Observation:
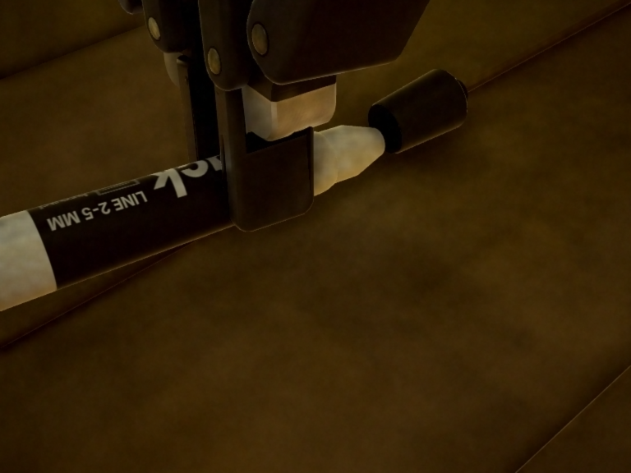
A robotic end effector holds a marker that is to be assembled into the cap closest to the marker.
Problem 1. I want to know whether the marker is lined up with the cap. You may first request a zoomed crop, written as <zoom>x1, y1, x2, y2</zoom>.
<zoom>280, 50, 430, 200</zoom>
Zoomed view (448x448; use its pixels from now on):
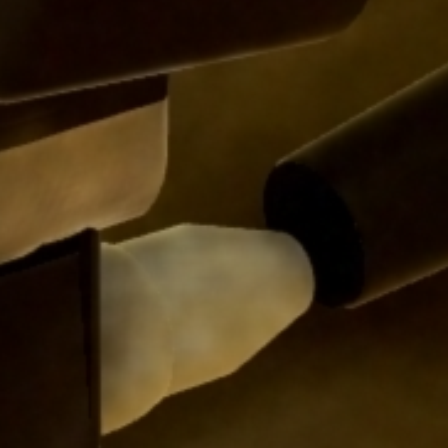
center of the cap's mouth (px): [314, 234]
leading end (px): [286, 273]
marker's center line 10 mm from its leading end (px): [202, 300]
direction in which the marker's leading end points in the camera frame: [0.82, -0.32, 0.47]
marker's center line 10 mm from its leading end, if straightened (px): [202, 316]
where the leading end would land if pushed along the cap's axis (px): [308, 262]

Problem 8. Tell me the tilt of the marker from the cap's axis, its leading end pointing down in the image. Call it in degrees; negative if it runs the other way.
+7

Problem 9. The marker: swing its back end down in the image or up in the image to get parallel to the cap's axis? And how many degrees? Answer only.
7 deg down

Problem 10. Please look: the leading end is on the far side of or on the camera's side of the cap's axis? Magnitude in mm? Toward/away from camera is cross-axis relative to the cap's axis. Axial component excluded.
3.2 mm to the far side

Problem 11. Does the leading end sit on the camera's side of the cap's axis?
no

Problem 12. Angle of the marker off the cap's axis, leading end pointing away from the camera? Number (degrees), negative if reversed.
+6

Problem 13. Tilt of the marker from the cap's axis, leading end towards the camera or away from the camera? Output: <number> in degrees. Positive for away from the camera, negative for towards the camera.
+6
